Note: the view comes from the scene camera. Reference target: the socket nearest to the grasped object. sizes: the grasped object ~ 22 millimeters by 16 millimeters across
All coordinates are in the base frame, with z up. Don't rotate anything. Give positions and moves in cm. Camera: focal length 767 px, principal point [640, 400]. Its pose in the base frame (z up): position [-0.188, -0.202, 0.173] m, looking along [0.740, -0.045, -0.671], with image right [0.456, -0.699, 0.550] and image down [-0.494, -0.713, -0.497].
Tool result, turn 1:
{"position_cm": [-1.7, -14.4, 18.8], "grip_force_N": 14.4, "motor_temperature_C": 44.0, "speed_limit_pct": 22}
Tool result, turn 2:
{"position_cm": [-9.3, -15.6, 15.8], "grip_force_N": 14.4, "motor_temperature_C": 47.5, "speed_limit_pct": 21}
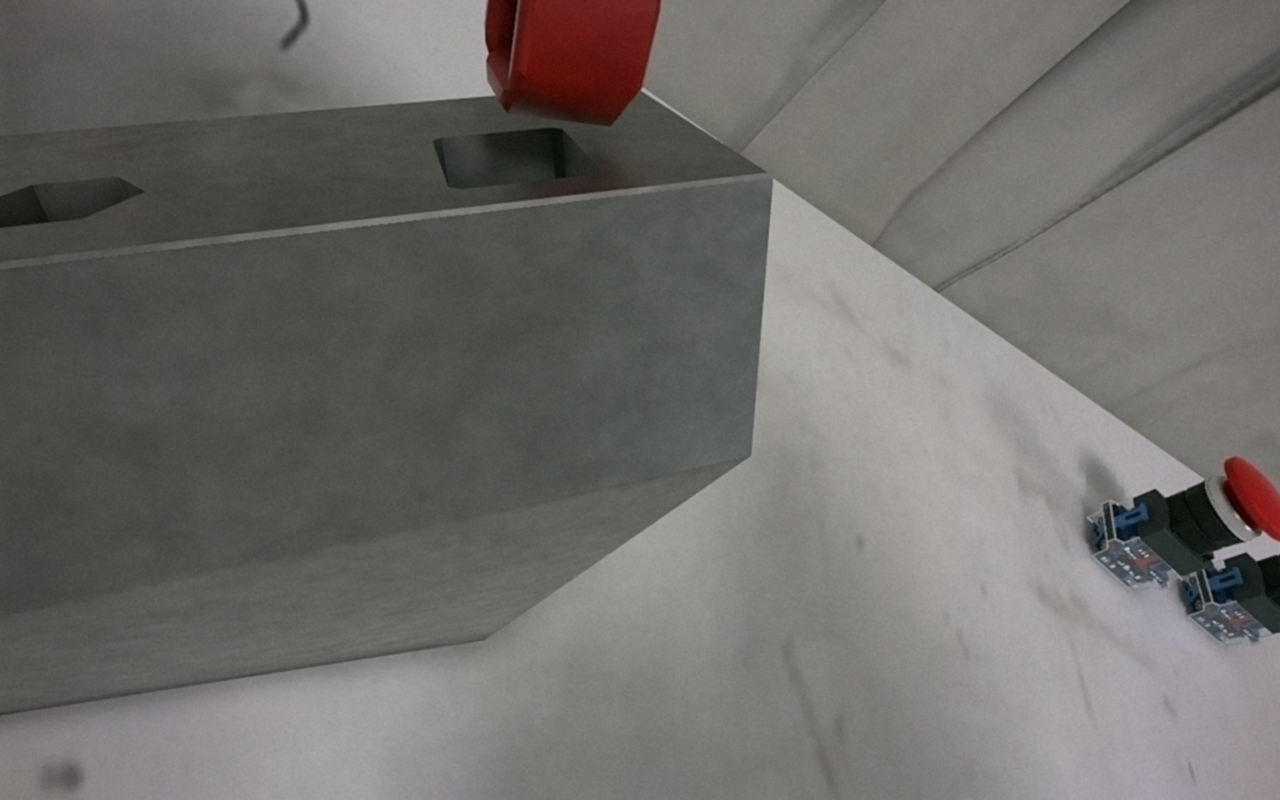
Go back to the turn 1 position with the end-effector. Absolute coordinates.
[-1.7, -14.4, 18.8]
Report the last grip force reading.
14.4 N
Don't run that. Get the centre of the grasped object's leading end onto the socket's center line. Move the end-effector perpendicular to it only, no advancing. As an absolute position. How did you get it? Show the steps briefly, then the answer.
Now at [-9.3, -15.6, 15.8]
Move by [-0.4, 0.3, -0.3]
x: -9.3 - 0.4 = -9.7
y: -15.6 + 0.3 = -15.3
z: 15.8 - 0.3 = 15.5
Answer: [-9.7, -15.3, 15.5]
